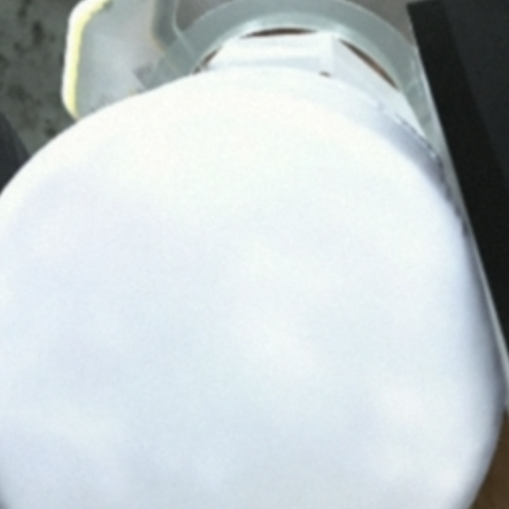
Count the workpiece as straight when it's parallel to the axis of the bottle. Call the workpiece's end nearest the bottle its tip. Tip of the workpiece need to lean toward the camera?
Yes

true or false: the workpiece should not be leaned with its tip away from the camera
true

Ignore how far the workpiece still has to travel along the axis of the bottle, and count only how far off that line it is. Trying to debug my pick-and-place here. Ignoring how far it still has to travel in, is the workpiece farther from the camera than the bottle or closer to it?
Farther

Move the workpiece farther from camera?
No

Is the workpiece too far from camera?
Yes

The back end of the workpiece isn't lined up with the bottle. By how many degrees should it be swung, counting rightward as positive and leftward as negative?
+4°

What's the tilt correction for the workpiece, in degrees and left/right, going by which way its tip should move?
4° left
